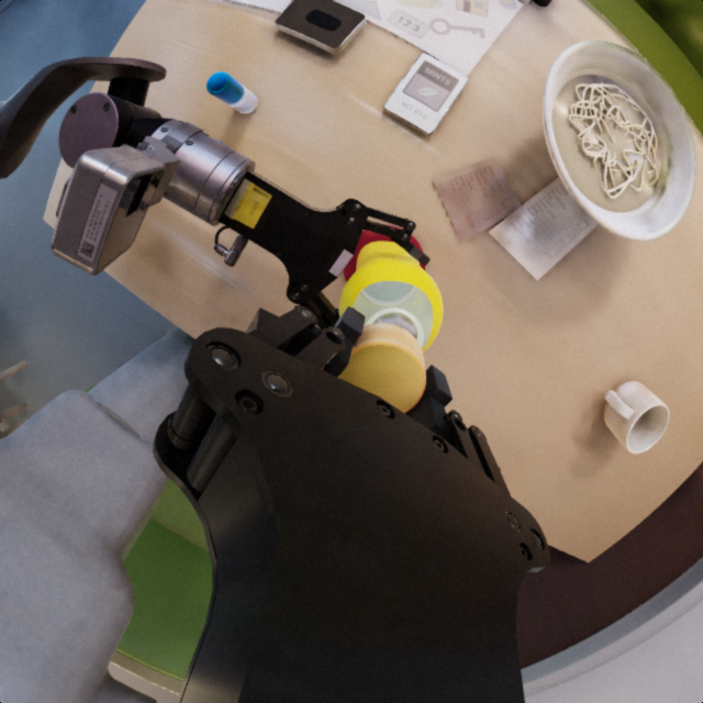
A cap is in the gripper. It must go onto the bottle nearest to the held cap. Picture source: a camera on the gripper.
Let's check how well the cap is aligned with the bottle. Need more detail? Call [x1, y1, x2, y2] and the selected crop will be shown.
[310, 260, 480, 430]
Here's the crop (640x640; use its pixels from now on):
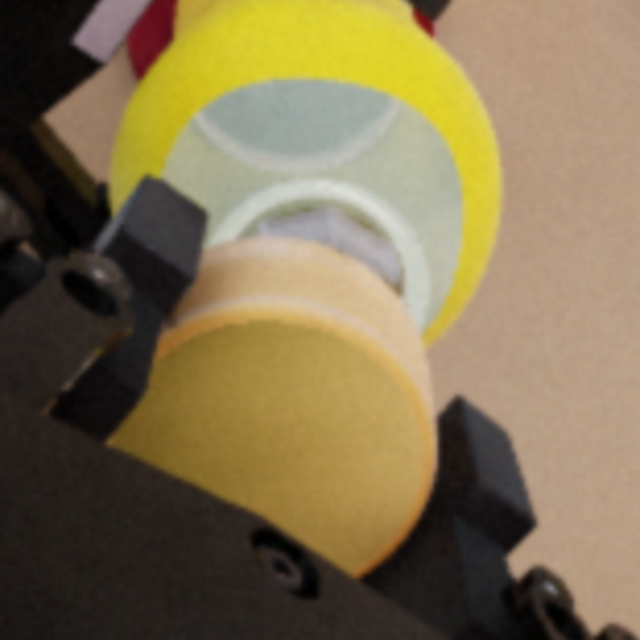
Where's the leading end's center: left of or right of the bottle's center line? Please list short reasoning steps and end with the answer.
Leading end at (269, 385), bottle at (316, 331)
Gap along the axis ≈ 37.1 mm
Pushed straight on, it lands at (270, 260)
Its miss has a component of 43.1 px left
Scale that way ≈ 7.84 px/mm
Offset = 43.1 / 7.84 = 5.5 mm
Answer: left
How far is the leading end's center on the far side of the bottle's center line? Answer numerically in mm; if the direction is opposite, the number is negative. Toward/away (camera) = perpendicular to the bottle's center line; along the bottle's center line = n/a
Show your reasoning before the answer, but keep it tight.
Leading end at (269, 385), bottle at (316, 331)
Gap along the axis ≈ 37.1 mm
Pushed straight on, it lands at (270, 260)
Its miss has a component of 72.5 px toward the camera
Scale that way ≈ 7.38 px/mm
Offset = 72.5 / 7.38 = 9.8 mm
Answer: -9.8
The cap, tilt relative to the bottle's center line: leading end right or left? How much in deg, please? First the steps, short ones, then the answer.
Leading end at (269, 385)
10 mm back along its center line: (267, 432)
If it were straight, that would be at (268, 431)
The difference has a component of 1.1 px left
At about 10.82 px/mm, that's 1.1 / 10.82 = 0.1 mm
Its tail end leans asin(0.1 / 10) = 1° that way, so its leading end points right
Answer: right, 1 degree
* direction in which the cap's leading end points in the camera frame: [0.09, -0.40, 0.91]
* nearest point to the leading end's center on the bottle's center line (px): (326, 471)
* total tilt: 1 degree
